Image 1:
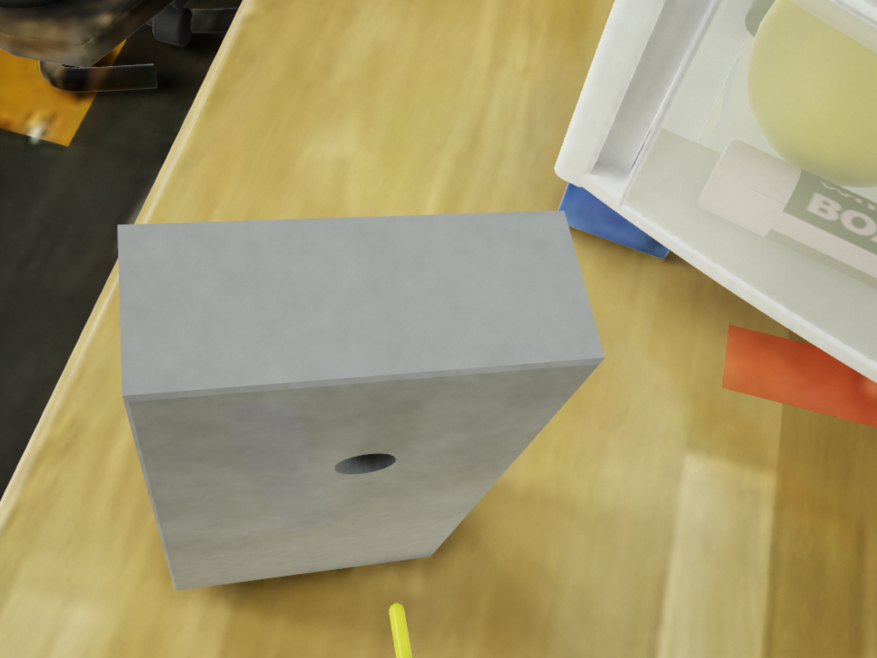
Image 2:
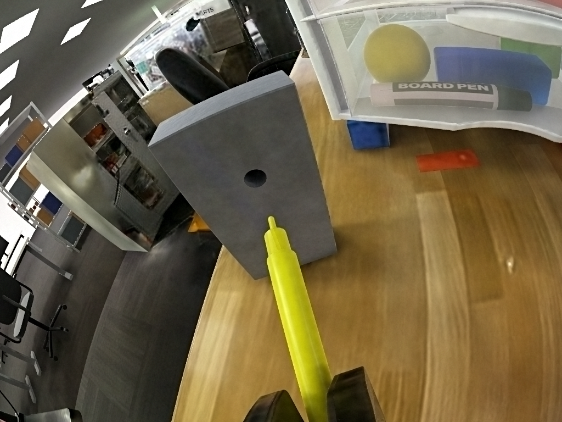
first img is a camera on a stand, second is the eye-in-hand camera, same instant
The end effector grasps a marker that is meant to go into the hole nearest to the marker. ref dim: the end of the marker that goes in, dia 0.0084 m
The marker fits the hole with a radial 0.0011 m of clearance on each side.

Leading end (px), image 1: (395, 603)
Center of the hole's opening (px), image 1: (365, 464)
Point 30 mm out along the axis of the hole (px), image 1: (391, 647)
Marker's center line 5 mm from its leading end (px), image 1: (400, 634)
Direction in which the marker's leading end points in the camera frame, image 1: [-0.19, -0.90, 0.40]
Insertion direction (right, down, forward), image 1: [-0.17, -0.89, 0.42]
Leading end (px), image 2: (270, 217)
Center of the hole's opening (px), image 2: (255, 178)
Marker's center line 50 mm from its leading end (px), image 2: (302, 337)
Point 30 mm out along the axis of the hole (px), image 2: (264, 226)
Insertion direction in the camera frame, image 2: [-0.19, -0.69, 0.69]
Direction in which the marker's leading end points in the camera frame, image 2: [-0.21, -0.69, 0.69]
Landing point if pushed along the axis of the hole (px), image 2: (262, 182)
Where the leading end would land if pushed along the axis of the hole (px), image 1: (375, 469)

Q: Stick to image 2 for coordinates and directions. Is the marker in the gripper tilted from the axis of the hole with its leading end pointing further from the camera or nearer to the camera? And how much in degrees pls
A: 0°

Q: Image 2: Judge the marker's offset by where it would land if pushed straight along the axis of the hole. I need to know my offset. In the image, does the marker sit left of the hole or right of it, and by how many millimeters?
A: Right of it, 3.0 mm

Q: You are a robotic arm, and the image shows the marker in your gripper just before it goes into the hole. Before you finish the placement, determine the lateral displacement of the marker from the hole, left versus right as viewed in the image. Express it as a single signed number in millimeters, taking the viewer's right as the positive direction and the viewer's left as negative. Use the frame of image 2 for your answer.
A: +3.0 mm

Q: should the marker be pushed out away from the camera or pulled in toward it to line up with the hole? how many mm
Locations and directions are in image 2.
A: pulled in toward the camera, 3.3 mm

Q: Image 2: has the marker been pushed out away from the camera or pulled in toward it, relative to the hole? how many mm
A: pushed out away from the camera, 3.3 mm

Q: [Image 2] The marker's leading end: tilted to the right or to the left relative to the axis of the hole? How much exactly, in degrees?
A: Left, 1°
